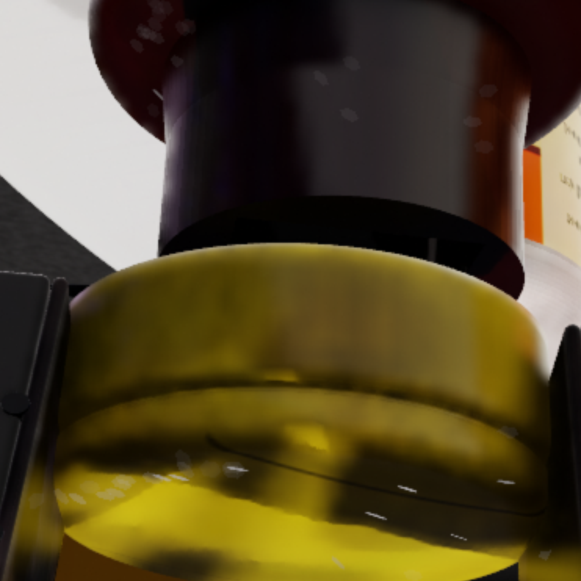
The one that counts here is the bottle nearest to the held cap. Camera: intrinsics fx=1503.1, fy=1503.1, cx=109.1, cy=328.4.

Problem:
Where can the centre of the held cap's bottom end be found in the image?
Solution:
(297, 356)
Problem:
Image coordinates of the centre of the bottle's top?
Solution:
(336, 282)
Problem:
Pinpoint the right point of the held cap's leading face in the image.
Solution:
(546, 365)
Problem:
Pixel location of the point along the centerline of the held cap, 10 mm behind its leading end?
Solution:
(292, 471)
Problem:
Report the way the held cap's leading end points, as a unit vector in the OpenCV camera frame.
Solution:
[0.09, -0.91, 0.41]
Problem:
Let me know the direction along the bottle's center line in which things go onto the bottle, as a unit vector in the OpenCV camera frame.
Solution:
[0.09, -0.92, 0.39]
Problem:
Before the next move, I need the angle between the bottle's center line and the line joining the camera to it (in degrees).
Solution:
65
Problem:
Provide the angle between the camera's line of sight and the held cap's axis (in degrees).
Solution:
66
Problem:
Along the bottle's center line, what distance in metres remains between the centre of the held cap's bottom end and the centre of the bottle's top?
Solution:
0.0108 m
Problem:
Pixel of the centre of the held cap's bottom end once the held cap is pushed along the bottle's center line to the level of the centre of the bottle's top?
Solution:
(302, 239)
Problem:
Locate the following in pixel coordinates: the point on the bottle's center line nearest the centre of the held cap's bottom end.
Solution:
(333, 394)
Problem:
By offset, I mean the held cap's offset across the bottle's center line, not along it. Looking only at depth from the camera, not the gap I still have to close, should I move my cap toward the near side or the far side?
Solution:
Toward the far side.
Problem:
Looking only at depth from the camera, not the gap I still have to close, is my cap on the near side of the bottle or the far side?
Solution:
It's on the near side.
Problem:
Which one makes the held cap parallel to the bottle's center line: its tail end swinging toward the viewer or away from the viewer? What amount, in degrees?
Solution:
1 deg away
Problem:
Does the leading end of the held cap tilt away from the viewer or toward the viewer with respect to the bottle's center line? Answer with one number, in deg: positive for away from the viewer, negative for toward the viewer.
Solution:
1
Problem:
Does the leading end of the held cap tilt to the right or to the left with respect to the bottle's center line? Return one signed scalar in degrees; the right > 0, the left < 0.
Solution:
0
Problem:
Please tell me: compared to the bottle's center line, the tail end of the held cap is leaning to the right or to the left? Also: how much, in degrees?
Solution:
0 deg
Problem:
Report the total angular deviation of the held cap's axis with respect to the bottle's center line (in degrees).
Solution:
1
